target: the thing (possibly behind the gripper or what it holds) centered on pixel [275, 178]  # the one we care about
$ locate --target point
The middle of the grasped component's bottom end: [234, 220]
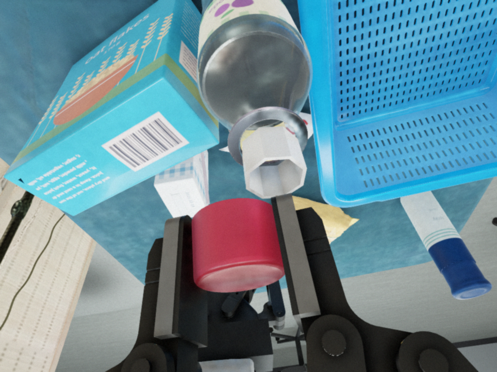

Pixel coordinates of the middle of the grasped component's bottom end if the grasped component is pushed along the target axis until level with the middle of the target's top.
[232, 187]

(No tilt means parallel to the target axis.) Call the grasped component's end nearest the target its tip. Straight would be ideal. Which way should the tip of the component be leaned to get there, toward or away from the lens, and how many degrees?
Away from the lens, 8°

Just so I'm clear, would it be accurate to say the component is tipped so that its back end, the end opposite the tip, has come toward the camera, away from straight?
No

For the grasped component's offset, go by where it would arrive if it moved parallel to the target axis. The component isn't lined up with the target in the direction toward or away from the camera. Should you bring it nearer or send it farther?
Nearer

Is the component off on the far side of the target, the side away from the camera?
Yes

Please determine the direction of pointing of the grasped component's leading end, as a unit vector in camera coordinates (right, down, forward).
[-0.13, -0.83, 0.55]

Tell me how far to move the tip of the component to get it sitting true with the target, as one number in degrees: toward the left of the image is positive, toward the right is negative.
-2°

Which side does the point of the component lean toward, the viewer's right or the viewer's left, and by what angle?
The viewer's left, 2°

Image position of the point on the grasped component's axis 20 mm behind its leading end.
[241, 277]
